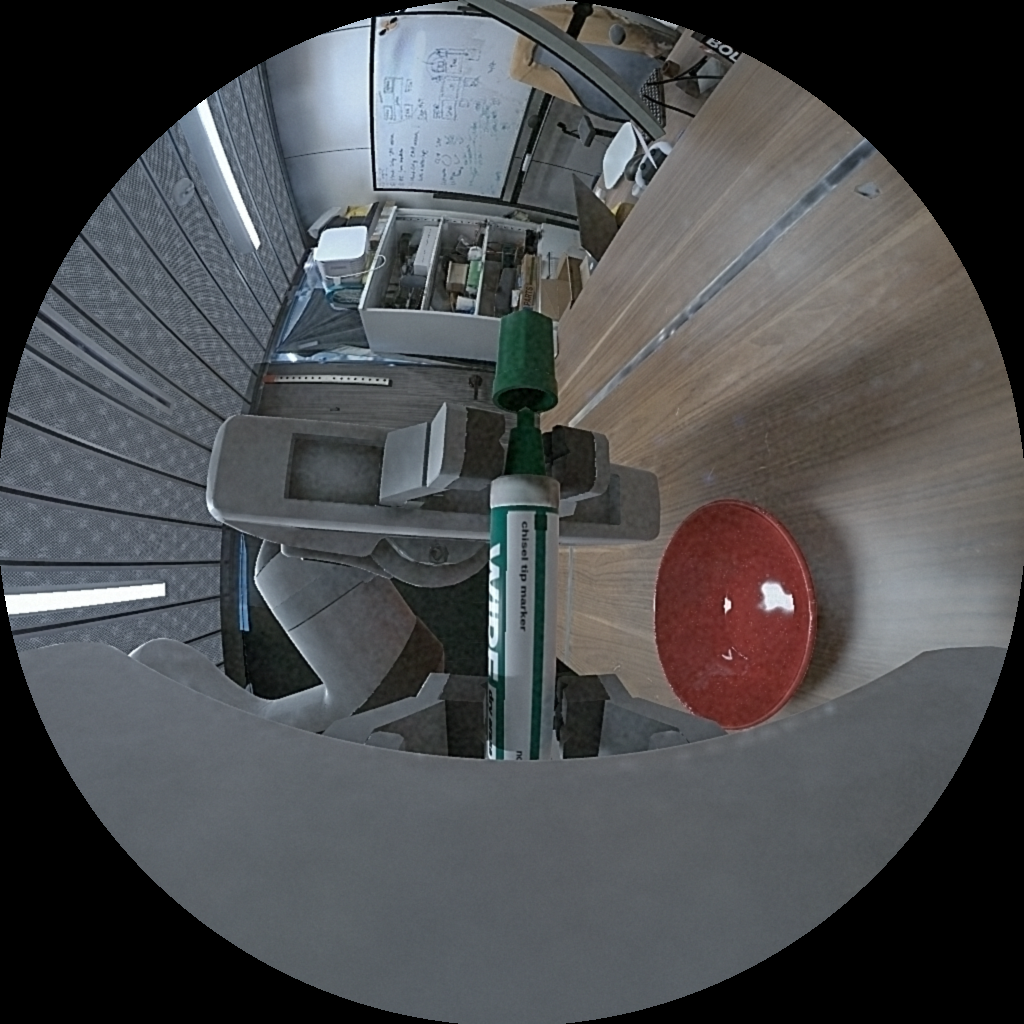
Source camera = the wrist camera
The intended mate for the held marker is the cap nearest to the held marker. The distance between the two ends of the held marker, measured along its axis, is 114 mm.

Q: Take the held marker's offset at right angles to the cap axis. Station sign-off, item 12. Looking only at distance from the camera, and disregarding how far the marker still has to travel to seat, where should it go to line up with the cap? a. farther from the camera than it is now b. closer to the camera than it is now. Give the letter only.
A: a

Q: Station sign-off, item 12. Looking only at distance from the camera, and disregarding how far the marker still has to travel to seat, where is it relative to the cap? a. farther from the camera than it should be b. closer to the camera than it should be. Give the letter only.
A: b
